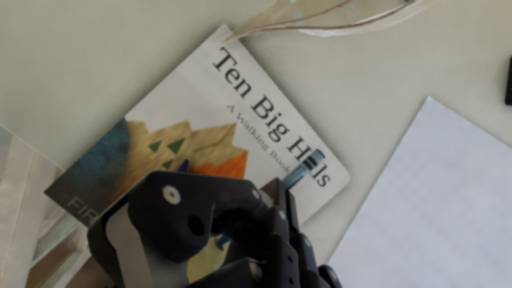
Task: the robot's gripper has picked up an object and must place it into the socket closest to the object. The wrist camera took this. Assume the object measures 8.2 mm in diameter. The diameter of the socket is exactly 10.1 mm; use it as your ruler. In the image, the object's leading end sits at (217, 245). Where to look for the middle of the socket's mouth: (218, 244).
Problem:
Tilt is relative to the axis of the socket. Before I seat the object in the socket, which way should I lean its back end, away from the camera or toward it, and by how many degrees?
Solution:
Toward the camera, by 3 degrees.
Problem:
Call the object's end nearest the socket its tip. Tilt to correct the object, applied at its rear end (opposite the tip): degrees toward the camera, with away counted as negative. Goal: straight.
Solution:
3°
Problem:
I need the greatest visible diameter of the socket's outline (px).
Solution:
15
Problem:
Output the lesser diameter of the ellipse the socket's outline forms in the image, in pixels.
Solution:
6
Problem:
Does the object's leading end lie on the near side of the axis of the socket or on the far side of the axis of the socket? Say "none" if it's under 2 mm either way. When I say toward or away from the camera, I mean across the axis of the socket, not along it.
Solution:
Near side
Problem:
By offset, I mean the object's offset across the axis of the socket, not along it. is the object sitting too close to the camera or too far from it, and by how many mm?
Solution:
too close to the camera, 6.0 mm
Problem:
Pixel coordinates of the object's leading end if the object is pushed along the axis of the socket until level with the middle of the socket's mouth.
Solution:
(215, 246)
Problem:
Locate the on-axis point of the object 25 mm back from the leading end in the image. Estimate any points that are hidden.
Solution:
(246, 219)
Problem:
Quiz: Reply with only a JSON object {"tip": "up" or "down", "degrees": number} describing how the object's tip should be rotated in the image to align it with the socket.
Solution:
{"tip": "up", "degrees": 2}
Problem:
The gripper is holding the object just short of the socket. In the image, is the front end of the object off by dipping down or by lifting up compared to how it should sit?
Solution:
down
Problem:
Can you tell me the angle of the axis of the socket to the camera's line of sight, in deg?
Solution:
68
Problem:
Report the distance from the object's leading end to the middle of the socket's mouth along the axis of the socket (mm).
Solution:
1.5
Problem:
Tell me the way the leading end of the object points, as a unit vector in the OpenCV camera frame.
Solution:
[-0.75, 0.66, -0.02]
